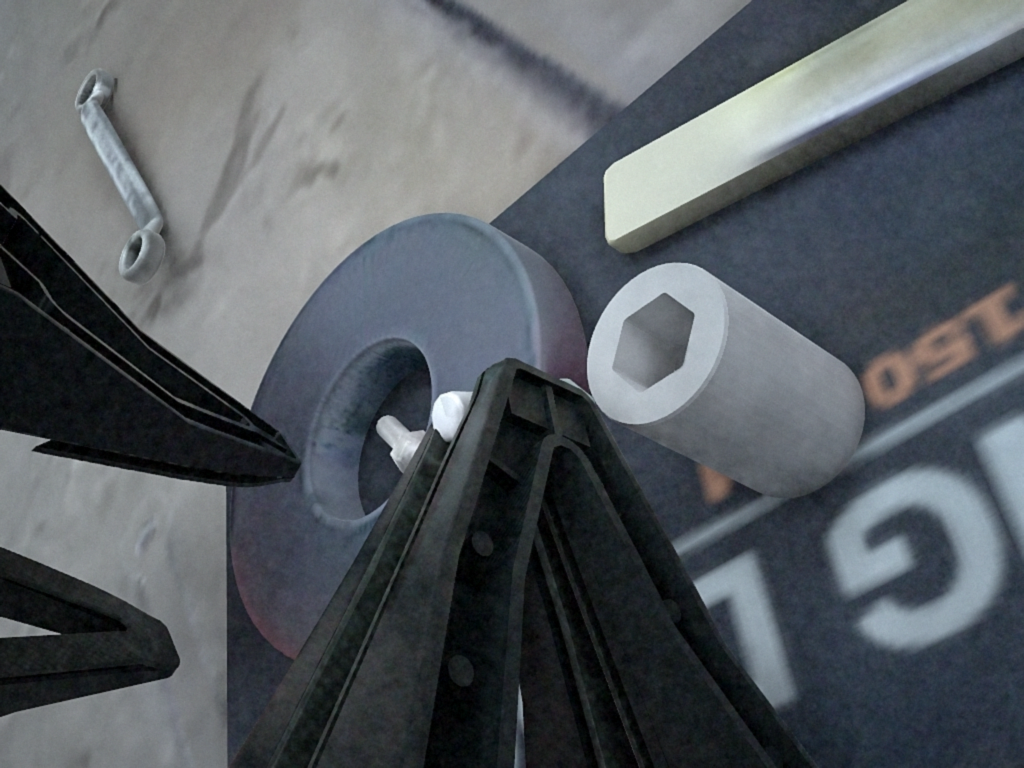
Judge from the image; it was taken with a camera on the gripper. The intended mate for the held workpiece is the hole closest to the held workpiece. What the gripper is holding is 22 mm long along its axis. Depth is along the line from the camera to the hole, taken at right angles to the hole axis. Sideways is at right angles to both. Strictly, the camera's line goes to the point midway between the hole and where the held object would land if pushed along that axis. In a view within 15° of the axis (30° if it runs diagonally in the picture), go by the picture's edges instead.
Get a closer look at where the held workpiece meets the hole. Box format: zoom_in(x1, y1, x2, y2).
zoom_in(380, 170, 860, 650)
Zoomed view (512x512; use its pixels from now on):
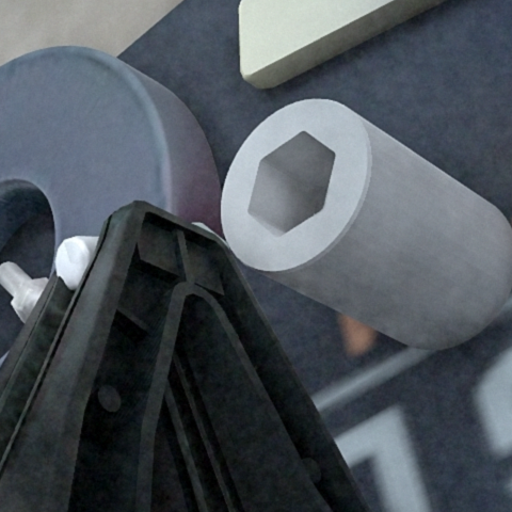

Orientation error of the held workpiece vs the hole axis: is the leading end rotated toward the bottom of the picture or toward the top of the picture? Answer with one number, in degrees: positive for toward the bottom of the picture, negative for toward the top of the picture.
-17

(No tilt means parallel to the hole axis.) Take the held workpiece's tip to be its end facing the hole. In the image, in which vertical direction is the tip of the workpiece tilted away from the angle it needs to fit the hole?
Up

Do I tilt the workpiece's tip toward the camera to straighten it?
Yes.

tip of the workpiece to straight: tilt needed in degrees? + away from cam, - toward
-7°

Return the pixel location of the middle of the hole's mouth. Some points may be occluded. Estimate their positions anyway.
(290,183)

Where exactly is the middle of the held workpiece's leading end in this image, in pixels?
(206,263)

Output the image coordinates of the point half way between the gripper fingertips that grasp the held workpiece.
(131,263)

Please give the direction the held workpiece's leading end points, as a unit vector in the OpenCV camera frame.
[0.73, 0.01, 0.68]

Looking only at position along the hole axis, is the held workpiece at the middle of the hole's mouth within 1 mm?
No

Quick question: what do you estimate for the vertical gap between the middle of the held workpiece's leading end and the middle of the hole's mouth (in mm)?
10.7

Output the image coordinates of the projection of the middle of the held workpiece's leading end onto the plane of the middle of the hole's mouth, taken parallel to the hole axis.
(262,290)

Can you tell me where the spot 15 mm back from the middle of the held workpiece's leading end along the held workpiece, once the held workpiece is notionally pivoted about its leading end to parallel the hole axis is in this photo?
(119,222)

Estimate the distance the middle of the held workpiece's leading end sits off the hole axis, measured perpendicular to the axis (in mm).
14.4
